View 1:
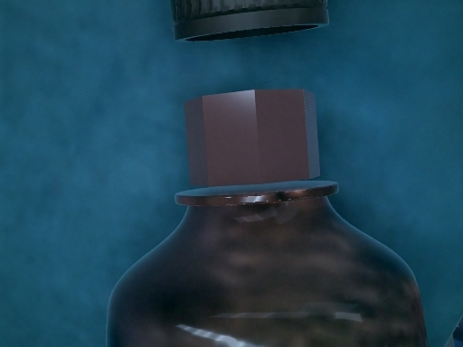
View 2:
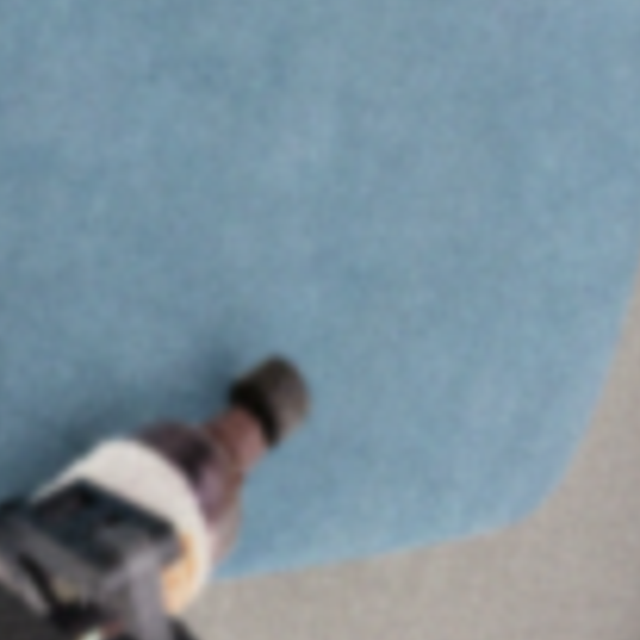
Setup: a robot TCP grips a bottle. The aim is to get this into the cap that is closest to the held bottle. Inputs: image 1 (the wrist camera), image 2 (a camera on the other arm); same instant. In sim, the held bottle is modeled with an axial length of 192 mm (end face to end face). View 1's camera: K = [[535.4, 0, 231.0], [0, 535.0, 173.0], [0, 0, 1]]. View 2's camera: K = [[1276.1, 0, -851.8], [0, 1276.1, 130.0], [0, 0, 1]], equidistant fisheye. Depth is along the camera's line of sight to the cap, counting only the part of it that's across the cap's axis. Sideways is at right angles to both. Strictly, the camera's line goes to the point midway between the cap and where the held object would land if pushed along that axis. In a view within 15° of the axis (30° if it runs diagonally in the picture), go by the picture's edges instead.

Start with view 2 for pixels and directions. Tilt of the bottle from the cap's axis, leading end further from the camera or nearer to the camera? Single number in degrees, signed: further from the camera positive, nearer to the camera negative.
8

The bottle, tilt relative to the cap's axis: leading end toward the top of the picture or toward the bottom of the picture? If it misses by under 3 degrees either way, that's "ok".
Up

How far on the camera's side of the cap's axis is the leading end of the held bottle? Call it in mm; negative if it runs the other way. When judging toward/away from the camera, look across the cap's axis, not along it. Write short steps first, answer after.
View 2: leading end at x=240, y=435, cap at x=252, y=416
View 1: leading end at x=249, y=97, cap at x=251, y=33
Let g be the gap along the axis, d the offset away from view 2's camera, and s the offset downward in view 2
s ≈ 3.1 mm
In view 2 it looks 7.4 mm out along the axis: 0.84 g + 0.54 d = 7.4
In view 1 it looks -1.5 mm across the axis (right is positive): 0.69 d + 0.72 s = -1.5
Solving: g = 12.3 mm, d = -5.4 mm
So: 5.4
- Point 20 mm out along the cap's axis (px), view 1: x=260, y=132
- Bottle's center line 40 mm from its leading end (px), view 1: x=264, y=301
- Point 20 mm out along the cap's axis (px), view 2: x=216, y=443
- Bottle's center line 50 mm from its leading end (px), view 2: x=157, y=512
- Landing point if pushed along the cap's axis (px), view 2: x=262, y=418
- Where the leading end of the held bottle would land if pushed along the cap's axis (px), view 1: x=243, y=32

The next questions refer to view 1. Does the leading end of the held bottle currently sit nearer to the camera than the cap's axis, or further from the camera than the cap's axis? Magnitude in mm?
Unclear from this view: probably between 15.0 mm nearer and 1.0 mm nearer. A closer look or another angle would help.
